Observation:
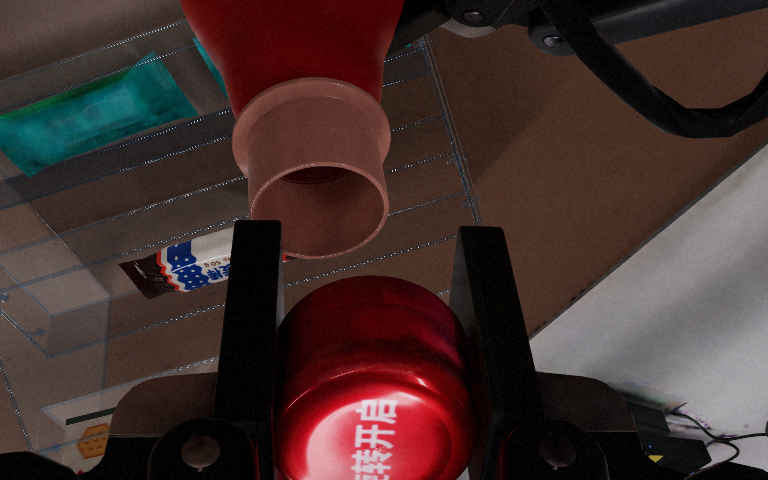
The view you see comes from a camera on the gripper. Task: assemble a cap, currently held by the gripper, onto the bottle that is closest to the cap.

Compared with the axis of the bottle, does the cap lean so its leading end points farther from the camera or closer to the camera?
Farther
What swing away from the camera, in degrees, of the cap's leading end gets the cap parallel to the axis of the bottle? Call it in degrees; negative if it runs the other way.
-15
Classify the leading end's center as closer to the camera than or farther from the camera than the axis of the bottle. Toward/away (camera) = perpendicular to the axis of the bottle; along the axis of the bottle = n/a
Closer
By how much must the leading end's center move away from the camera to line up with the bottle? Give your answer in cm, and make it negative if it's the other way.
0.13
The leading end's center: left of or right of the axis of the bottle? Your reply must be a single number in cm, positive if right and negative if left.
0.47
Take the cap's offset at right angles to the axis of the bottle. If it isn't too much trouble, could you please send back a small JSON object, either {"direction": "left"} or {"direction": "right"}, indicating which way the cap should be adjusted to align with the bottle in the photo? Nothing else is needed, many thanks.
{"direction": "left"}
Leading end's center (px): (370, 351)
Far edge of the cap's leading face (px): (377, 420)
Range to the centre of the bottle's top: 15.1 cm
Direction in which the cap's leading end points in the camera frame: [-0.03, -0.55, 0.83]
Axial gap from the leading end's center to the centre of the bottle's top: 2.97 cm
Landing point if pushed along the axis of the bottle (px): (347, 205)
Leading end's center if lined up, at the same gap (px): (339, 361)
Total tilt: 16°
